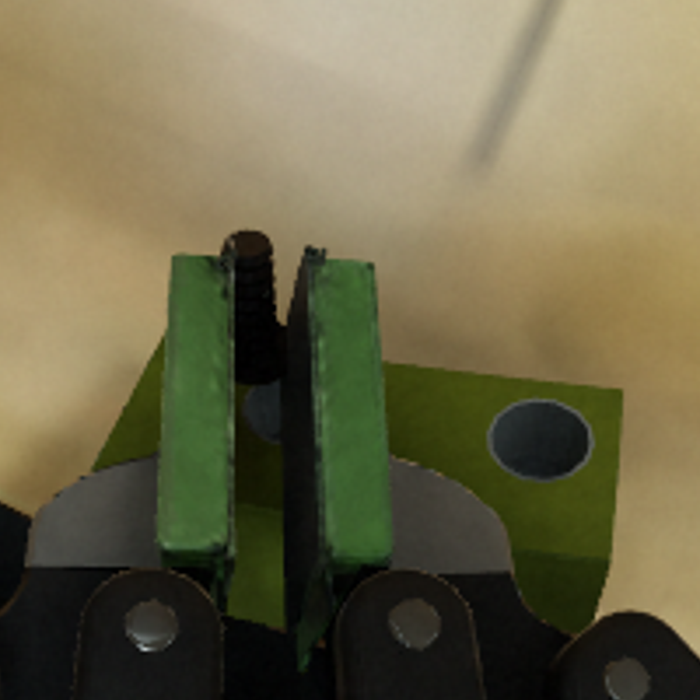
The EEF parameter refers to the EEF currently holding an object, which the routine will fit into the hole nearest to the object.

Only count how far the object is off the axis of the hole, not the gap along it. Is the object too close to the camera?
Yes.

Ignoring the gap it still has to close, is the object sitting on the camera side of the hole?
Yes

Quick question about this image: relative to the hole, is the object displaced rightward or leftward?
It's displaced leftward.

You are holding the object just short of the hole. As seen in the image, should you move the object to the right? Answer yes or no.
Yes

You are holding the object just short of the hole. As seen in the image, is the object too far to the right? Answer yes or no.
No

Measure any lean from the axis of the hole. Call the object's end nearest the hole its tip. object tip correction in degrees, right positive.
4.3

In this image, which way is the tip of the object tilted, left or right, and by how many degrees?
Left, 4.3 degrees

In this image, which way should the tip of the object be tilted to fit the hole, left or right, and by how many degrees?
Right, 4.3 degrees
